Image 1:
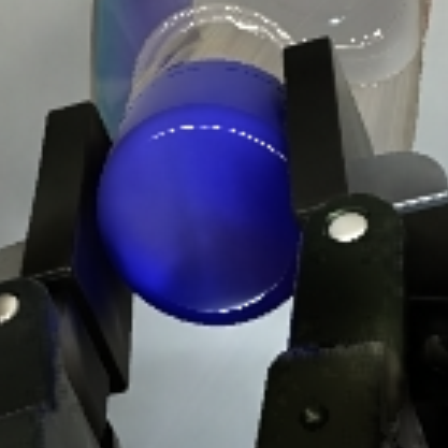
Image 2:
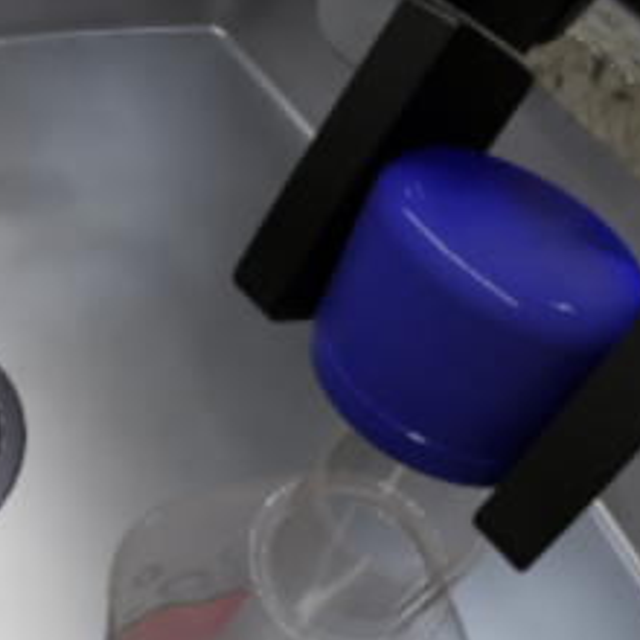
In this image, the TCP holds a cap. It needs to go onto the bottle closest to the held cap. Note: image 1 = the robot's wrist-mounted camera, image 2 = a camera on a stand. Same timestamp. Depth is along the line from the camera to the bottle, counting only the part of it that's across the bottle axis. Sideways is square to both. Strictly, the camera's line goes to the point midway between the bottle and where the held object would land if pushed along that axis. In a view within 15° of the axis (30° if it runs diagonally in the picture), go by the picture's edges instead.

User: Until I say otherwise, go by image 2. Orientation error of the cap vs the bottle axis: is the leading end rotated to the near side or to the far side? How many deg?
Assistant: near side, 6°
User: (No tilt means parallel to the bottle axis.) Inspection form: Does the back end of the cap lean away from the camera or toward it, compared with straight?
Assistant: The back end leans 6° away from the camera.
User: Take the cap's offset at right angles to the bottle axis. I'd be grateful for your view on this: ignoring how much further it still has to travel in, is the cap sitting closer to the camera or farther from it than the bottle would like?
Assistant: farther
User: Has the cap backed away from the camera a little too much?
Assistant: Yes
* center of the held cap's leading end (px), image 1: (220, 162)
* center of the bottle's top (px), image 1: (201, 128)
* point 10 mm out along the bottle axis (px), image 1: (190, 146)
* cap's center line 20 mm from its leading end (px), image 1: (207, 217)
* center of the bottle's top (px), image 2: (407, 492)
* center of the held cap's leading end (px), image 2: (439, 377)
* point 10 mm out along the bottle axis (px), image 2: (439, 448)
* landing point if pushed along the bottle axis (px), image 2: (388, 454)
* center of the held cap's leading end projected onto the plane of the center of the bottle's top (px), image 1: (237, 131)
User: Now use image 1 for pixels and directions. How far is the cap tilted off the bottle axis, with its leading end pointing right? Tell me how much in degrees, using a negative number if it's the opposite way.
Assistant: -6
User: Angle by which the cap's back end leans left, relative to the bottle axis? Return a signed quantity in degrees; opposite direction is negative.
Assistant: -6
